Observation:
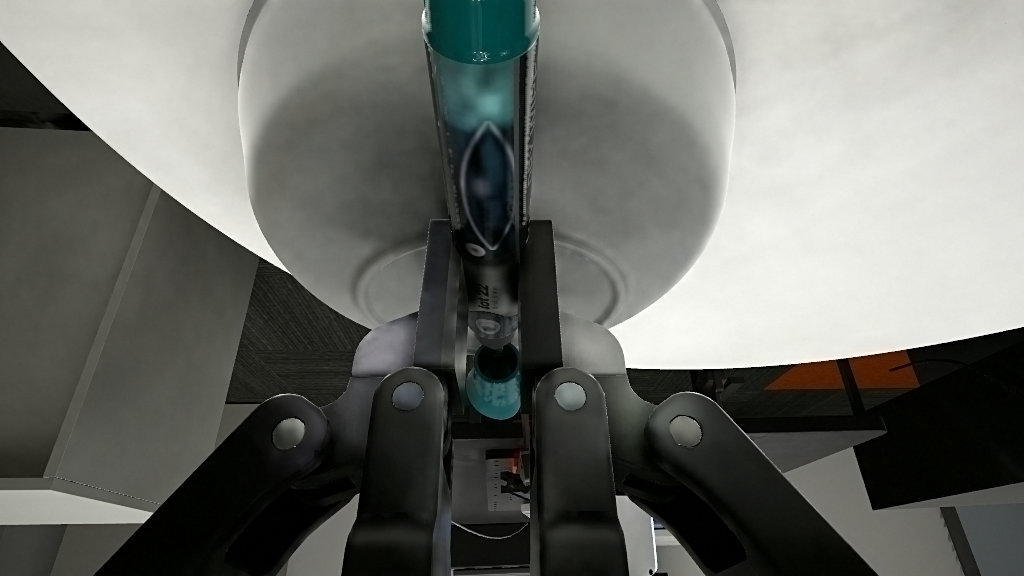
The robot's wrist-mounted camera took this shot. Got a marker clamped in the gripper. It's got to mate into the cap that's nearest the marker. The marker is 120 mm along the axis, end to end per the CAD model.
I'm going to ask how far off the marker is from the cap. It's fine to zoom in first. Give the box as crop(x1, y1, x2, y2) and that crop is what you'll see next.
crop(410, 290, 550, 430)
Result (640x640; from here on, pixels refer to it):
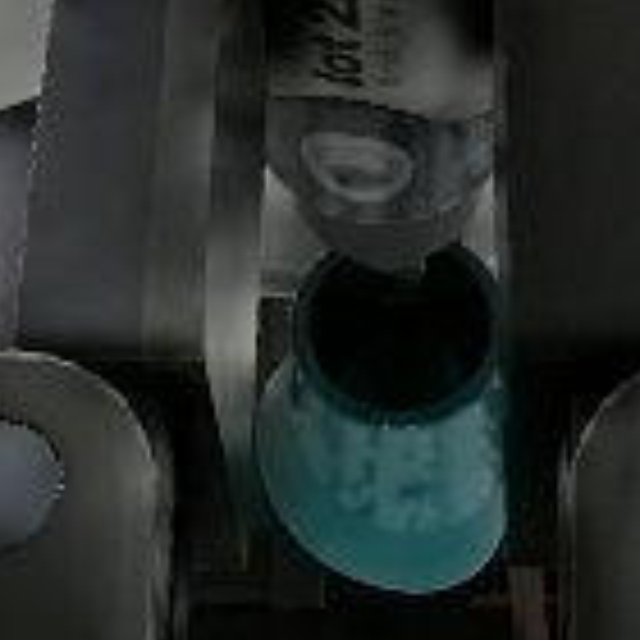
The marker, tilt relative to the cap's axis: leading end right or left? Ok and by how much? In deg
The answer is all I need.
0 degrees
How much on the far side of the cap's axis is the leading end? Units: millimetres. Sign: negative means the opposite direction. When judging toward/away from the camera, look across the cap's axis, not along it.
-2.0
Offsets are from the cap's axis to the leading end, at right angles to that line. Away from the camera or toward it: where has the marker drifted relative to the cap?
Toward it
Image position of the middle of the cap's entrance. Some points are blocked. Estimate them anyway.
(399, 324)
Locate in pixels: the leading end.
(402, 257)
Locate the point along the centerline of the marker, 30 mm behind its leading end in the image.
(395, 54)
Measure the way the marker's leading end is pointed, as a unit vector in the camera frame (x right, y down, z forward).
[-0.01, 0.48, 0.88]
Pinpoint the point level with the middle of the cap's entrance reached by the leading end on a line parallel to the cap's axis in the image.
(404, 349)
